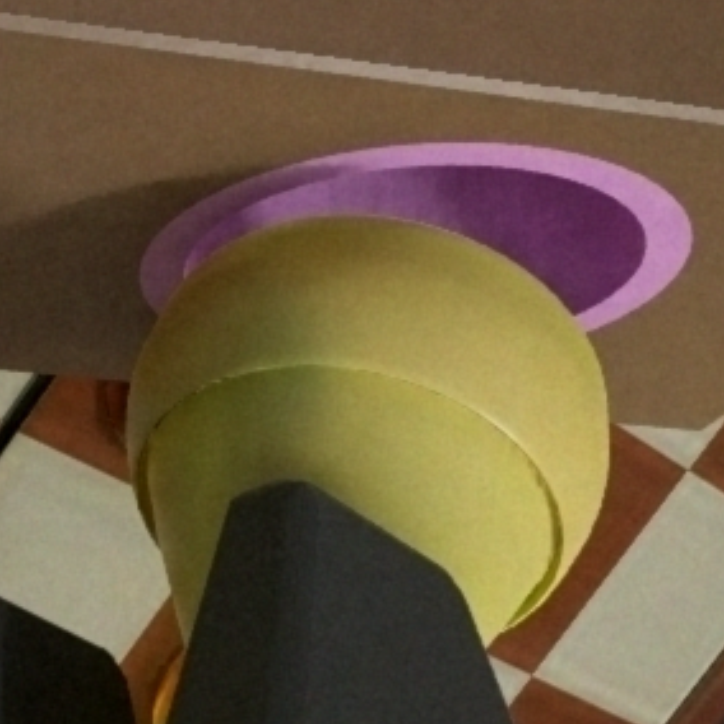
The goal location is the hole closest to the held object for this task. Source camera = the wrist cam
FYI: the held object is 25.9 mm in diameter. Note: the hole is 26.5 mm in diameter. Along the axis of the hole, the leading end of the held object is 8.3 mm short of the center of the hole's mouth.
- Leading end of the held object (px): (380, 376)
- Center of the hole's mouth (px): (413, 268)
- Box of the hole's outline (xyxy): [185, 164, 646, 354]
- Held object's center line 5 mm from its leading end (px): (365, 442)
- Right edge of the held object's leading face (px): (610, 394)
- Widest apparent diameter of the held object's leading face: 457 px
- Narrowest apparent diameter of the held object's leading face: 314 px
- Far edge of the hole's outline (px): (418, 353)
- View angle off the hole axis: 66.4°
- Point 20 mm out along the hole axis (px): (438, 601)
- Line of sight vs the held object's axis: 46.6°
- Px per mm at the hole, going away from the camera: 7.0
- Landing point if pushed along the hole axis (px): (371, 238)
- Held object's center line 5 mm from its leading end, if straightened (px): (386, 462)
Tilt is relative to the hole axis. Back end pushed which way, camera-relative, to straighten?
Away from the camera.
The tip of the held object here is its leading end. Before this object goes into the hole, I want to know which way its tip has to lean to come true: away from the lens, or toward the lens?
Toward the lens
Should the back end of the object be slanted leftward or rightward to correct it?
It should be slanted rightward.
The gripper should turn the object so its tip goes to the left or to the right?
So the tip goes to the left.
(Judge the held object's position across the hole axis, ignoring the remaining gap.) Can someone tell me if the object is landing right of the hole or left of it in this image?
It's landing left of it.
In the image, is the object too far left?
Yes
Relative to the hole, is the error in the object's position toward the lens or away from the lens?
Toward the lens
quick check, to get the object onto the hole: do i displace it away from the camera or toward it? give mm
away from the camera, 4.6 mm
